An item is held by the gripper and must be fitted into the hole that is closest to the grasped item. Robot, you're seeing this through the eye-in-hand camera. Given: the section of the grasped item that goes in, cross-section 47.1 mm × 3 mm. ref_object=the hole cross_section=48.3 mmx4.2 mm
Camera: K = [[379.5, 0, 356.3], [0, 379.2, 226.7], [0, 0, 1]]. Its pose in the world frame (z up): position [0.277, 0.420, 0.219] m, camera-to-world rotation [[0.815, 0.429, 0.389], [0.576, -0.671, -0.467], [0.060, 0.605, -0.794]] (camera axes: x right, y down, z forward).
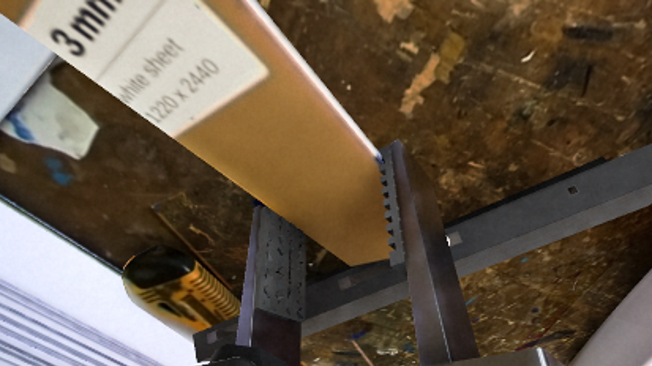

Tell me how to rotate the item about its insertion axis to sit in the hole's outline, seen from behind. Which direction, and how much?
Counterclockwise, 15 degrees
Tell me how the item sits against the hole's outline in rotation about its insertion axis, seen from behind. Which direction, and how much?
Clockwise, 15 degrees
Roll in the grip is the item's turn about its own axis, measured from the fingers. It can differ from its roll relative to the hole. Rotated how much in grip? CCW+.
-6°
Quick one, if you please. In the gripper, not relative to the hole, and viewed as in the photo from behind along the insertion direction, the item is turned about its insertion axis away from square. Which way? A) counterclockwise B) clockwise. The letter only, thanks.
B
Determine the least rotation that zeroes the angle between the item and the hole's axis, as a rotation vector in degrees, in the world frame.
[5, 20, -7]
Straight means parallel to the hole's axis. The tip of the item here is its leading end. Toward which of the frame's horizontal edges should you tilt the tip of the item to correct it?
Toward the top edge
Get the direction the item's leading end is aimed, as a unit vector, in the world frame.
[0.91, -0.33, -0.23]
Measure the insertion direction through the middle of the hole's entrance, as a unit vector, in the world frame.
[0.74, -0.39, -0.55]
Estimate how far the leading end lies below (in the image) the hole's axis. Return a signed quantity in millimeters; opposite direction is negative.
-1.1
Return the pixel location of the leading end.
(397, 254)
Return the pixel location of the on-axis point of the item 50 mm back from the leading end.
(328, 190)
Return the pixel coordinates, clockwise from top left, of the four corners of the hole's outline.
(348, 276), (445, 237), (449, 245), (351, 285)
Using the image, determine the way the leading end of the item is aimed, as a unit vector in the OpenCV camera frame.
[0.54, 0.48, 0.69]
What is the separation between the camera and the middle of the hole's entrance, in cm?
17.5 cm
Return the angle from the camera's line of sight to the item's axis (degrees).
39°
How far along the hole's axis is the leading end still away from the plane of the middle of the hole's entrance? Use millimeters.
11.7 mm
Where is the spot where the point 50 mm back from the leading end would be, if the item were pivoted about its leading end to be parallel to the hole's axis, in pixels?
(357, 225)
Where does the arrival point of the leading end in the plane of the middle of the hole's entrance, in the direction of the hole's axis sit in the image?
(403, 259)
